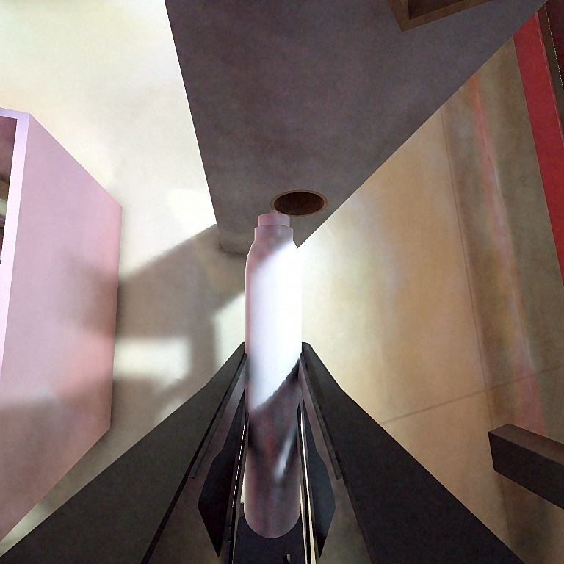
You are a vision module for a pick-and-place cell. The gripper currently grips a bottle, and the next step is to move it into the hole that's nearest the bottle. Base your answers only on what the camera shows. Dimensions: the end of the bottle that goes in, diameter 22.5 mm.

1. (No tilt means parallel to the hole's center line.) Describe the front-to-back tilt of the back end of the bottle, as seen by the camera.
Leaning away from the camera

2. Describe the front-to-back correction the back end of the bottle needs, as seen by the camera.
Leaning toward the camera

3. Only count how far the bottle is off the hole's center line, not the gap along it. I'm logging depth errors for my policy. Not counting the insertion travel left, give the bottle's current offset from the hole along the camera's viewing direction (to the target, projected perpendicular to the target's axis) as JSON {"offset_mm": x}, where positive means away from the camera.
{"offset_mm": -12.1}

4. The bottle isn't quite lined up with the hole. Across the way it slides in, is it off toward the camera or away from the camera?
toward

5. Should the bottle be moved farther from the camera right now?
Yes

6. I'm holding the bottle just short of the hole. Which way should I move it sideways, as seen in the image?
Right.

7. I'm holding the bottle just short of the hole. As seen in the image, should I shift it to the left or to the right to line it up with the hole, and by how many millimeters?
To the right, 10.7 mm
